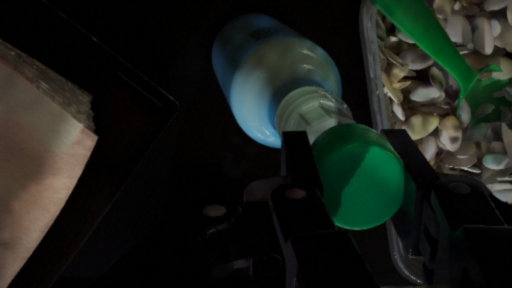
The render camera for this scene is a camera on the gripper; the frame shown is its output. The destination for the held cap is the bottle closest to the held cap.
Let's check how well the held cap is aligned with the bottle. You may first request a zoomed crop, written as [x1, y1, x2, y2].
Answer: [260, 90, 420, 250]
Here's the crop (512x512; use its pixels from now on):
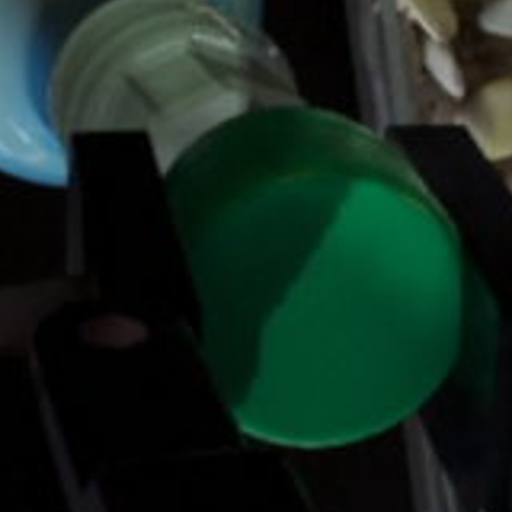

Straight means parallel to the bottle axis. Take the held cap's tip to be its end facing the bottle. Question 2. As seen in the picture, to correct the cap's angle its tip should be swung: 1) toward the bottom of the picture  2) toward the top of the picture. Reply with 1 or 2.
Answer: 2

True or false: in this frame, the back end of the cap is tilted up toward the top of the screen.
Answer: True

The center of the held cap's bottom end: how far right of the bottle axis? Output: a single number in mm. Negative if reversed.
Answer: 1

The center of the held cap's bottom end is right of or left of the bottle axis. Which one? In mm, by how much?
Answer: right, 1 mm

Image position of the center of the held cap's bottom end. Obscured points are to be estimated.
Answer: (280, 238)

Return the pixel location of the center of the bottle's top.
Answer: (229, 179)

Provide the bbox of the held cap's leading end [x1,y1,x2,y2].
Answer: [143, 105, 417, 365]

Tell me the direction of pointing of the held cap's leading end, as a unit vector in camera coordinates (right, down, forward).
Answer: [-0.03, -0.29, 0.96]

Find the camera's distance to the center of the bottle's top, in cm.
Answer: 17.6 cm

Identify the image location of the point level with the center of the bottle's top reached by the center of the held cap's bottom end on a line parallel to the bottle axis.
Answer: (240, 191)

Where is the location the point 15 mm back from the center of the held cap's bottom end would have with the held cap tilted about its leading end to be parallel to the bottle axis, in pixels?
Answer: (337, 302)

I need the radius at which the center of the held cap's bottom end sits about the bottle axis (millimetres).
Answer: 2 mm
